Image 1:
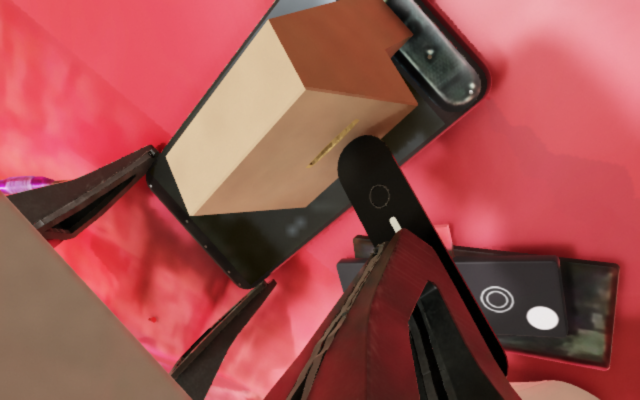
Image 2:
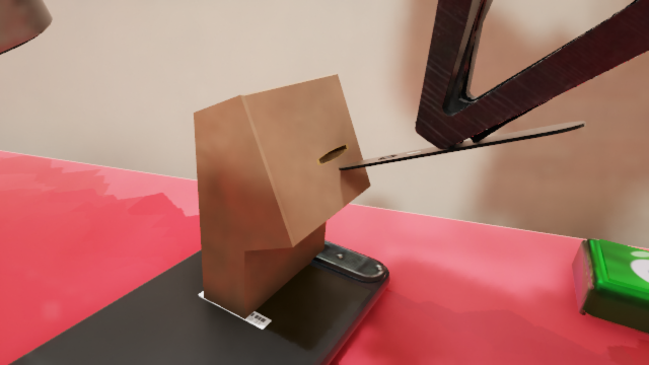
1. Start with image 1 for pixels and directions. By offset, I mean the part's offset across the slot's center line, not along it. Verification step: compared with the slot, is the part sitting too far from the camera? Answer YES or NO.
YES

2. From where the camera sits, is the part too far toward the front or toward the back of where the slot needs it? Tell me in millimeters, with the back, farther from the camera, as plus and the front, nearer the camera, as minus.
+3.3 mm

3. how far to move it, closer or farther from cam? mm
closer, 3.3 mm

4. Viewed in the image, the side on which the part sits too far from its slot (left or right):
Right

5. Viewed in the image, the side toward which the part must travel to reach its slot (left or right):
Left
